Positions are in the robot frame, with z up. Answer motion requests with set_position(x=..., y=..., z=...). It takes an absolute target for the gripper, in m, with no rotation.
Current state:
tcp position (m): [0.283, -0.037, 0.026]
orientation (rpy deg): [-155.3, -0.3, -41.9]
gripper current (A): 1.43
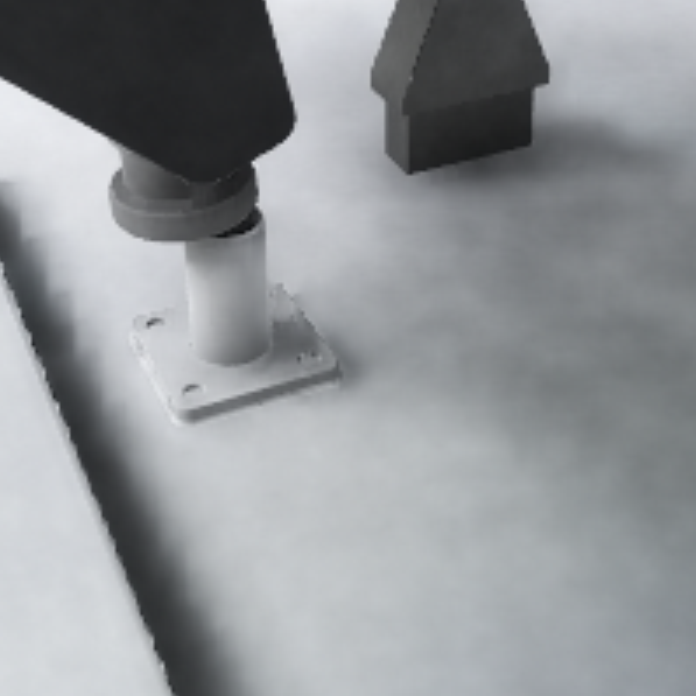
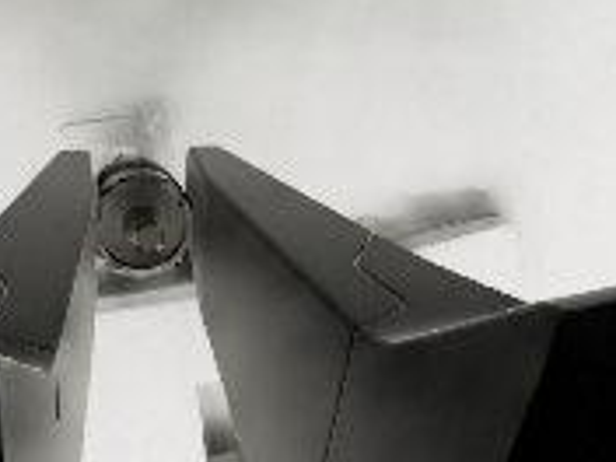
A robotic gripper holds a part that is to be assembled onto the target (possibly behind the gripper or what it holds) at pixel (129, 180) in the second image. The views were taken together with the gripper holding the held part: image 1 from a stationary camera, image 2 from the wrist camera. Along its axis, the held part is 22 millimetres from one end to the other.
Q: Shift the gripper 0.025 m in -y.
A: set_position(x=0.283, y=-0.062, z=0.026)

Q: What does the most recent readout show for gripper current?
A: 1.43 A
